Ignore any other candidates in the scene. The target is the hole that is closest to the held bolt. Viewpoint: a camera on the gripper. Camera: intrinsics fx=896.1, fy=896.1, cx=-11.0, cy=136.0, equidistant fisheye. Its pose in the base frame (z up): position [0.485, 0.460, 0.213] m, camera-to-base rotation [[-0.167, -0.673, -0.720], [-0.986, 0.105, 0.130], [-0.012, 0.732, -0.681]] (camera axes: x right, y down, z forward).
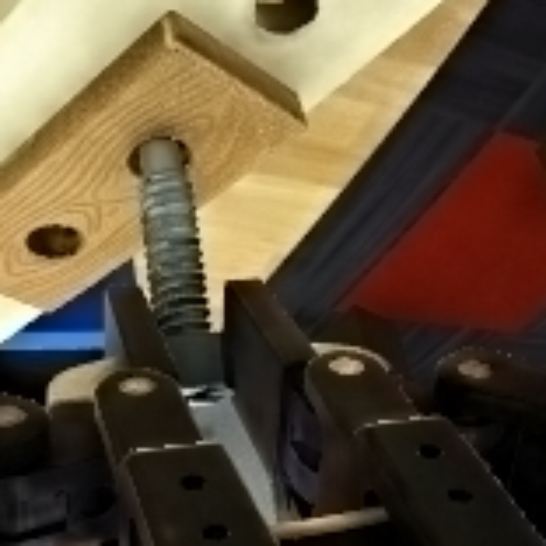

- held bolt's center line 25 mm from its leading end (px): [174, 260]
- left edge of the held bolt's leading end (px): [138, 150]

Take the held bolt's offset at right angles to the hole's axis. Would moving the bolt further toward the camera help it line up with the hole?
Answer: No

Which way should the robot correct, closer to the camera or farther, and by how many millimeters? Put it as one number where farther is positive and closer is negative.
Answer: +6.7 mm
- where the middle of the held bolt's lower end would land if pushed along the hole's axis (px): [157, 138]
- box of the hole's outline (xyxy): [129, 138, 190, 179]

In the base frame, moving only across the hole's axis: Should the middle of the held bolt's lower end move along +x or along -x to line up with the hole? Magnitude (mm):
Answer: 6.7 mm -x
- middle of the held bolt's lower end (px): [159, 147]

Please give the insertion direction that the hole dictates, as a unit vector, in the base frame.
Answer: [0.00, 0.00, -1.00]
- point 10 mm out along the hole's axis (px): [165, 196]

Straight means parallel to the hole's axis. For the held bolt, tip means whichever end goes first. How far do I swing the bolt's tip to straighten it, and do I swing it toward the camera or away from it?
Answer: 13°, away from the camera

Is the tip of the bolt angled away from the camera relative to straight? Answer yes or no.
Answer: no

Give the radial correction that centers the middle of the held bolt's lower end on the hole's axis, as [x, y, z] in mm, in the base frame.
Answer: [-6.7, -0.2, 0.0]

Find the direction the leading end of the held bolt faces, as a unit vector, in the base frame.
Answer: [0.23, 0.01, -0.97]
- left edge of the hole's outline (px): [129, 164]
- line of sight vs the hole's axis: 49 deg
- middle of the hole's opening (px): [159, 159]
